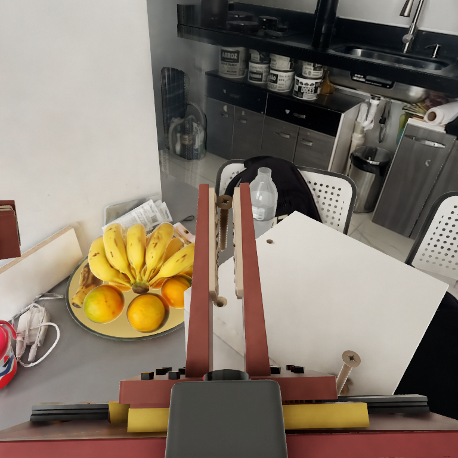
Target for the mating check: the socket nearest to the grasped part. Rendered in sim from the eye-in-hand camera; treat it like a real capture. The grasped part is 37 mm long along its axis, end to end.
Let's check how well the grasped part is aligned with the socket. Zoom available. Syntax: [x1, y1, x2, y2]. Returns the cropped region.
[160, 190, 300, 330]
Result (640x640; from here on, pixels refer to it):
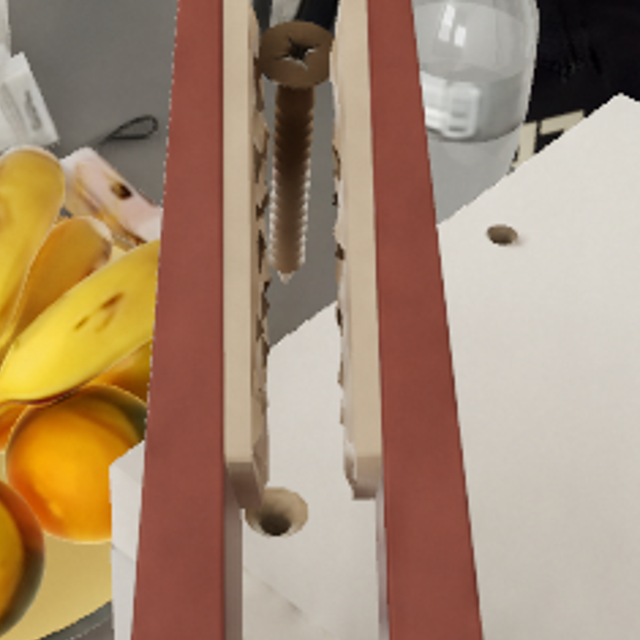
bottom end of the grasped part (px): (284, 284)
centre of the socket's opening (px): (276, 512)
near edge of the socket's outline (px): (275, 534)
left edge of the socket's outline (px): (248, 510)
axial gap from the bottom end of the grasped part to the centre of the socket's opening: 34.9 mm
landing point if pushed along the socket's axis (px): (272, 509)
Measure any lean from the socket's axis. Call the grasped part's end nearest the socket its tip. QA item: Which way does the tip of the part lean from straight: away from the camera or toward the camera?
The tip leans 16.0° away from the camera.
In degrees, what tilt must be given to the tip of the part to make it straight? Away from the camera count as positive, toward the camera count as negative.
-16.0°
